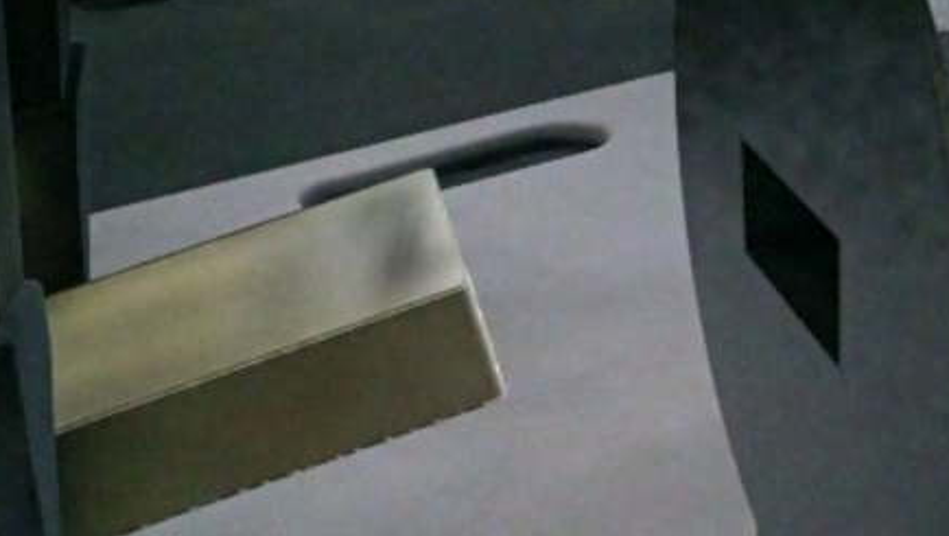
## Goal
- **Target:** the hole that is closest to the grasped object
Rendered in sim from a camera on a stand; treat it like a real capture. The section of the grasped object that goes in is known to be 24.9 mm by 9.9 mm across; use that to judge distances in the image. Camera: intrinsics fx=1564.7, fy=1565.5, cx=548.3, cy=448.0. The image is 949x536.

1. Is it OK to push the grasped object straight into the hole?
Not yet. Tilt the grasped object's rear end 10° up in the image and 5° closer to the camera, pivoting on its leading end. Move the grasped object 1.9 mm down in the image and 8.0 mm farther from the camera. Then slide it straight in.
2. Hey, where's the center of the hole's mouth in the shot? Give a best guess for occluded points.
(787, 246)
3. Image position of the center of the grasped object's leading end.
(468, 273)
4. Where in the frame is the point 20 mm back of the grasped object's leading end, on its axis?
(227, 357)
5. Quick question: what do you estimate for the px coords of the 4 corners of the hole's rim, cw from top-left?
(741, 138), (839, 240), (839, 368), (745, 251)
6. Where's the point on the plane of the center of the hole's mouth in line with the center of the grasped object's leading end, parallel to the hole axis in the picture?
(812, 219)
